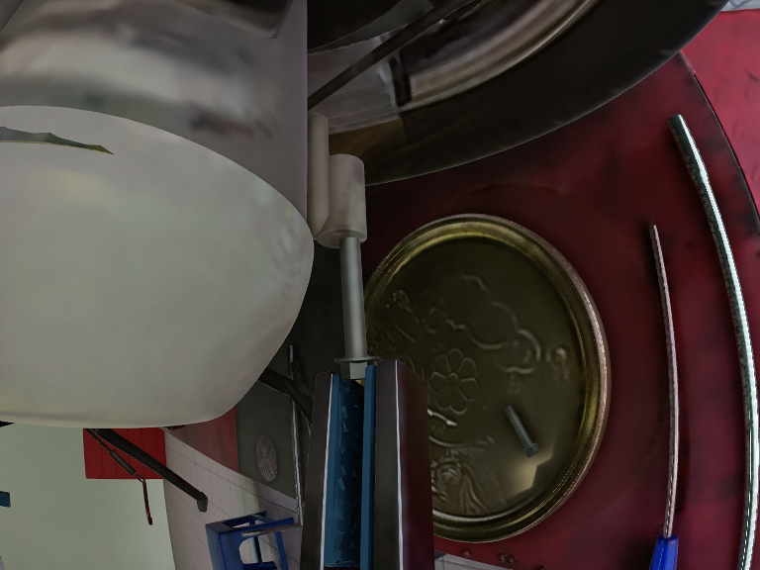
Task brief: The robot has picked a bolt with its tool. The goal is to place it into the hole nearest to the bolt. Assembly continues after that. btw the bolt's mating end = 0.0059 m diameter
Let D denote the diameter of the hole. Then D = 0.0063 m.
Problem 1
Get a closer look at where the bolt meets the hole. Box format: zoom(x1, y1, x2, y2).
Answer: zoom(290, 190, 440, 340)
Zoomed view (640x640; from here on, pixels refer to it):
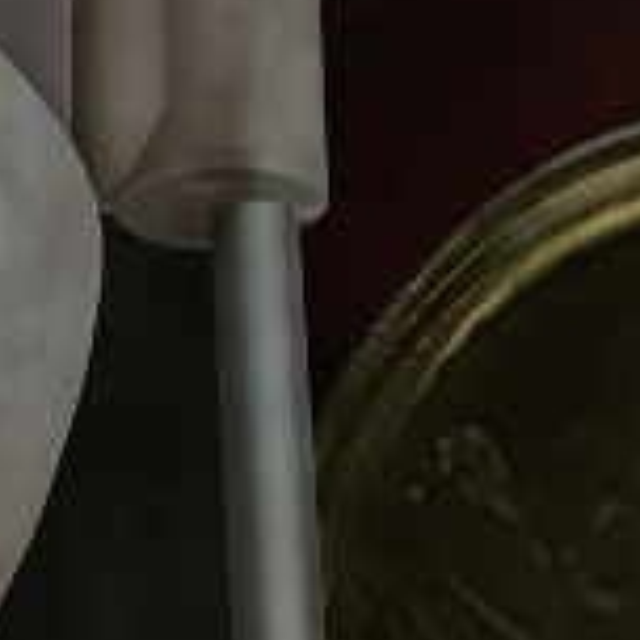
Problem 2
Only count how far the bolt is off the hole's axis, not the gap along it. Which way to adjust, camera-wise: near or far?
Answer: Far.
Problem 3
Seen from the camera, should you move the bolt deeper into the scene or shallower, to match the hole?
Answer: Deeper
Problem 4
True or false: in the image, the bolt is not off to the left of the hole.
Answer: True
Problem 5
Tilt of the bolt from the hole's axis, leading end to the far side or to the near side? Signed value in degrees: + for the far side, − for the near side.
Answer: -4
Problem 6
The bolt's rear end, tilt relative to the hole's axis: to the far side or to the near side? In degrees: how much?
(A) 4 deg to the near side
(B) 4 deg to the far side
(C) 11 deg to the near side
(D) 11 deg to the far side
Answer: B
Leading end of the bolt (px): [253, 207]
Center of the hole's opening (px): [220, 212]
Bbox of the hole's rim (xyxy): [173, 194, 266, 230]
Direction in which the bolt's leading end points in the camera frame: [-0.07, -0.98, 0.21]
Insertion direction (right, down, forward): [-0.07, -0.96, 0.27]
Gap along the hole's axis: 0.9 mm
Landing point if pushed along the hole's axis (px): [252, 195]
